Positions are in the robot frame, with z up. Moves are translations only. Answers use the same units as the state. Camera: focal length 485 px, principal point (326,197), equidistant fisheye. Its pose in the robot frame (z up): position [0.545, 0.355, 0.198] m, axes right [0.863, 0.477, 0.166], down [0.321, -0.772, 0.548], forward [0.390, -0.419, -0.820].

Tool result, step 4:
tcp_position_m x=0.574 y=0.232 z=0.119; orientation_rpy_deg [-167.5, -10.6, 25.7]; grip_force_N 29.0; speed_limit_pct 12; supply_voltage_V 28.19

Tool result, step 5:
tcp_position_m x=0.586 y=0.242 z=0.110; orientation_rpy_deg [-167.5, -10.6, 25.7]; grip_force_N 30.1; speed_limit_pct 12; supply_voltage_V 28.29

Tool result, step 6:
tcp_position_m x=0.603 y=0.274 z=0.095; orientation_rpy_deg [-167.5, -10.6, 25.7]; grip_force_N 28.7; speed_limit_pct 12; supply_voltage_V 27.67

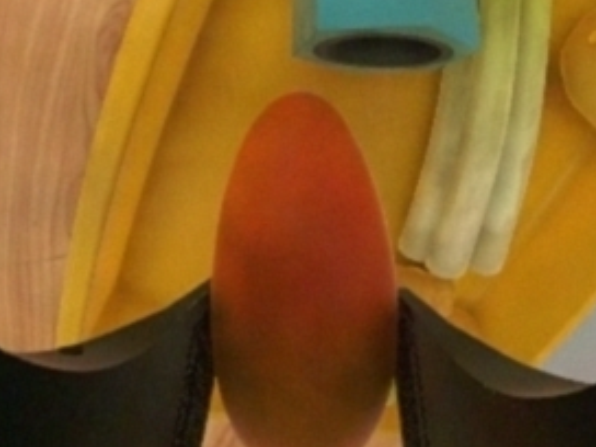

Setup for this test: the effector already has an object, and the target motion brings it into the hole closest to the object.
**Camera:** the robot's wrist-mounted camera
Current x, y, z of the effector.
x=0.603 y=0.274 z=0.095
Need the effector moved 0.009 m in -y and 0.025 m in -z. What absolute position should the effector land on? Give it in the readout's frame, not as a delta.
x=0.603 y=0.265 z=0.070
